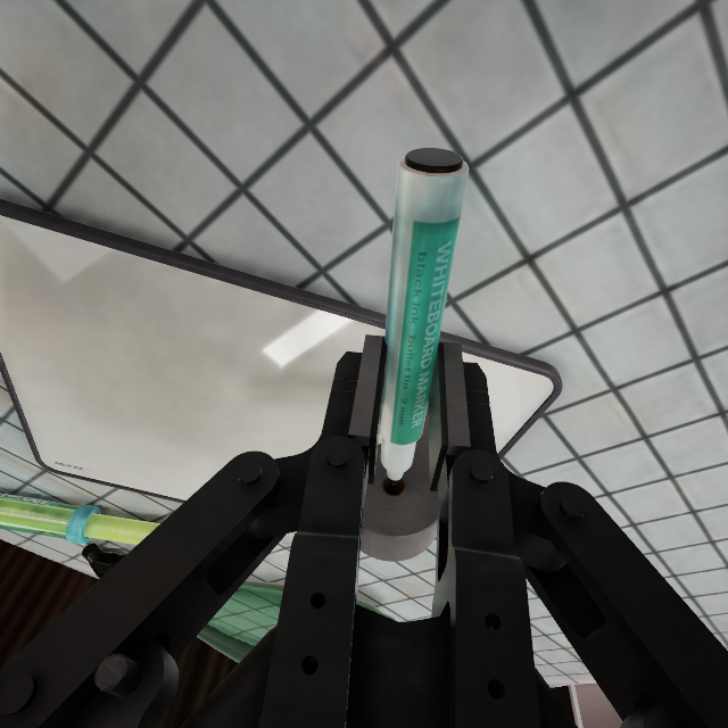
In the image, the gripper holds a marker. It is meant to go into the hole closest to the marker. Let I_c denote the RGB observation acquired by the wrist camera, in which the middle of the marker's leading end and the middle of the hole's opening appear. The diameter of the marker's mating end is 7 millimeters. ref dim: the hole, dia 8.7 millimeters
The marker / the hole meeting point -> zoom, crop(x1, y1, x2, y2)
crop(340, 390, 460, 510)
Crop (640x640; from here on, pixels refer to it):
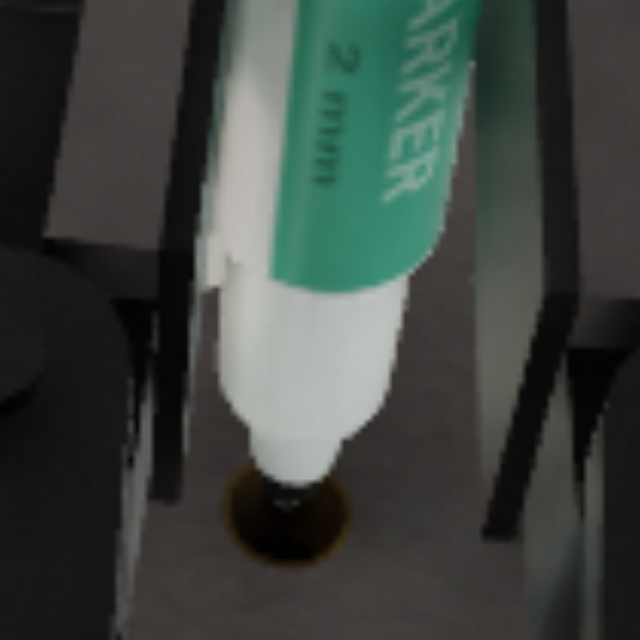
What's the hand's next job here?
It's lined up and straight, so slide it straight in.
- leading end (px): [286, 500]
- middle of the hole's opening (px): [287, 510]
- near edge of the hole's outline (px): [280, 562]
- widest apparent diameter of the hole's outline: 116 px
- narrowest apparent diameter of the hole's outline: 100 px
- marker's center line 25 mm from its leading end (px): [312, 293]
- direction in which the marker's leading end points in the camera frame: [-0.02, 0.73, 0.68]
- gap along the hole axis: 0.0023 m
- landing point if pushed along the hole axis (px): [284, 516]
